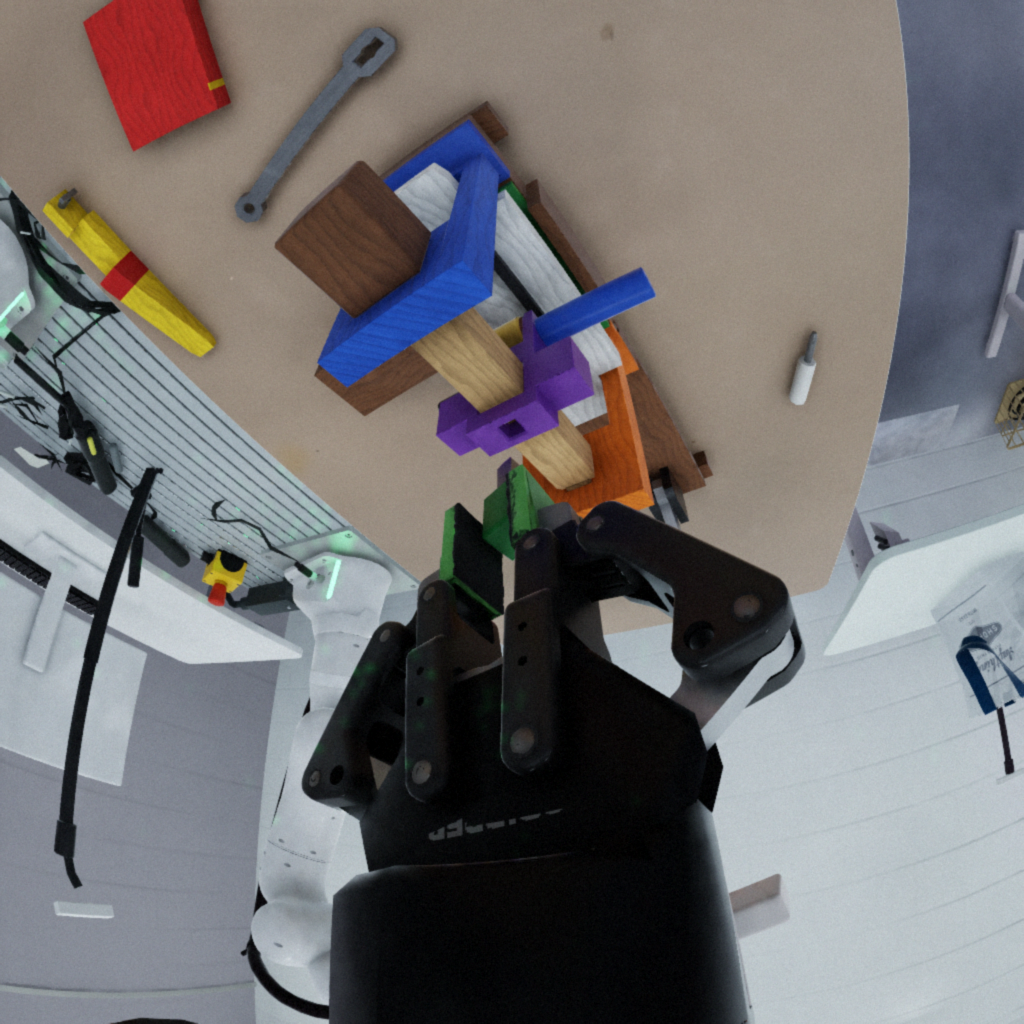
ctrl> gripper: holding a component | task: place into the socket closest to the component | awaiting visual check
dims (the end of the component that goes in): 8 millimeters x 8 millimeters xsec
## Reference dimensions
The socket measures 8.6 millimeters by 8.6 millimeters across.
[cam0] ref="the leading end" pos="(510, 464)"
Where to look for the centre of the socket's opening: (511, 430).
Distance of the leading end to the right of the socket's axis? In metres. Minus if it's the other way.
-0.0007

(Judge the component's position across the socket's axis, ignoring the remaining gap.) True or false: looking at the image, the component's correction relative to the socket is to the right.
True

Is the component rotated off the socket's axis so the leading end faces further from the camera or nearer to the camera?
further

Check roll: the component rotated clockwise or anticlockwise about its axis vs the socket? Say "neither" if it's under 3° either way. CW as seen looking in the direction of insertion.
anticlockwise

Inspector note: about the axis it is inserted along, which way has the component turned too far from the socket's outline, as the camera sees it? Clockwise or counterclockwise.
counterclockwise

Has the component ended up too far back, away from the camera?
Yes

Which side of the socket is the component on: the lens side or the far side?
the far side
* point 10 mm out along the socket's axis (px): (512, 448)
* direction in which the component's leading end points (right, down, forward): [-0.02, -0.56, 0.83]
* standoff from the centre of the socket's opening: 0.0117 m
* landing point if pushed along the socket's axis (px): (510, 443)
